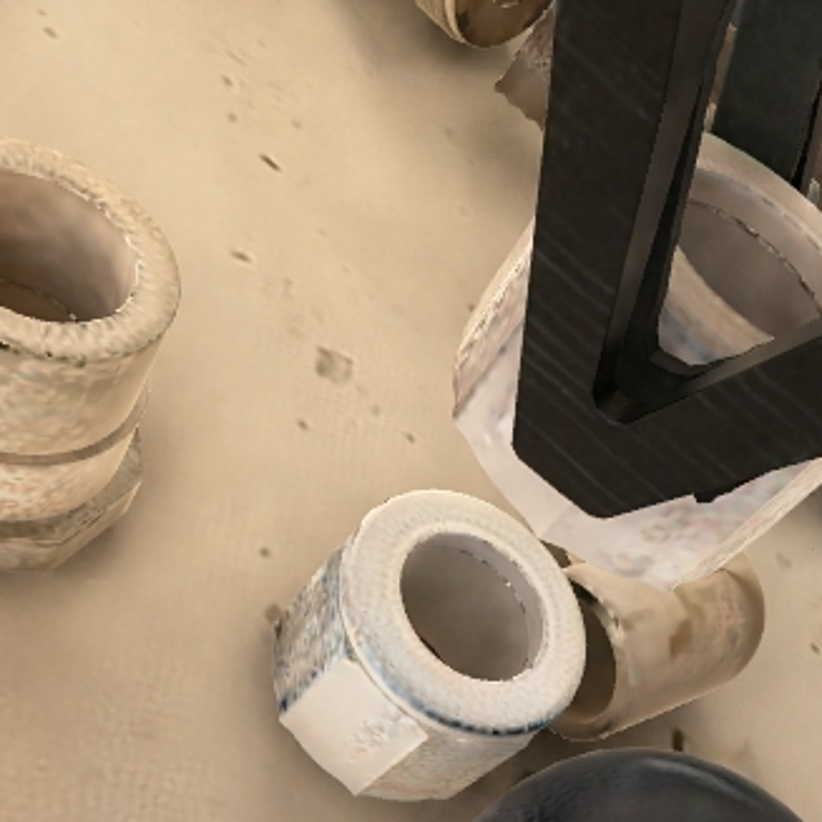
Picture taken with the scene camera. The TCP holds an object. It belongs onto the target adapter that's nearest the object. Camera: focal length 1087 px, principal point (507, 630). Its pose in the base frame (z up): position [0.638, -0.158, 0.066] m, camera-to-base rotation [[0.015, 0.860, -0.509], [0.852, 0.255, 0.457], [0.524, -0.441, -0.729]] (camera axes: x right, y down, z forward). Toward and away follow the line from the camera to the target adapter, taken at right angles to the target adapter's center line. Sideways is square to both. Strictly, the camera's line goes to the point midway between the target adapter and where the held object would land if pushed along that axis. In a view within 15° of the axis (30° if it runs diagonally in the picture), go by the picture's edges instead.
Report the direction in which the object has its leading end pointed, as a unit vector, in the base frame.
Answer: [0.06, 0.04, -1.00]
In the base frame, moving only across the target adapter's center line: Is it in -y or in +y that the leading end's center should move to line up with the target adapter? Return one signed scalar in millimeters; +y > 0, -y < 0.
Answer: +4.3
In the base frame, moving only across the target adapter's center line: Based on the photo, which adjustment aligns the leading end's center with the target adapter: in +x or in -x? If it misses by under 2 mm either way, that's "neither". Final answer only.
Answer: neither
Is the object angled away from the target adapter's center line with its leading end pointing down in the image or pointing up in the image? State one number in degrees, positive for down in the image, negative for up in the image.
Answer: +4
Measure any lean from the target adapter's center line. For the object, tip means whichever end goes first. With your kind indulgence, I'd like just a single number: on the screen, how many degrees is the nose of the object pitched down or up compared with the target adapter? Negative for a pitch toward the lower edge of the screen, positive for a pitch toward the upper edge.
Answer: -4°
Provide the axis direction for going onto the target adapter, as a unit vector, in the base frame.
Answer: [0.00, 0.00, -1.00]
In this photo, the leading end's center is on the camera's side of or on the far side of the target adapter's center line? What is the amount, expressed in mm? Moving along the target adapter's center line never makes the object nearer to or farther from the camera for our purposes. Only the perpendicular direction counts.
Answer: 2.2 mm to the camera's side
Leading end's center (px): (603, 441)
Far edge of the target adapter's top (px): (542, 539)
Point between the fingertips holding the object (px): (659, 374)
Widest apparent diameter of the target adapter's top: 279 px
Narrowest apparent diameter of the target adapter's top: 204 px
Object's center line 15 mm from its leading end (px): (686, 348)
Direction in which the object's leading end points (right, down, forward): [-0.49, 0.50, 0.71]
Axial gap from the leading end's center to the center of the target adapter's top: 35.7 mm
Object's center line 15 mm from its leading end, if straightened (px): (691, 356)
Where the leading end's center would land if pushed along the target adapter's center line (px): (447, 592)
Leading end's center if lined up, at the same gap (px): (635, 458)
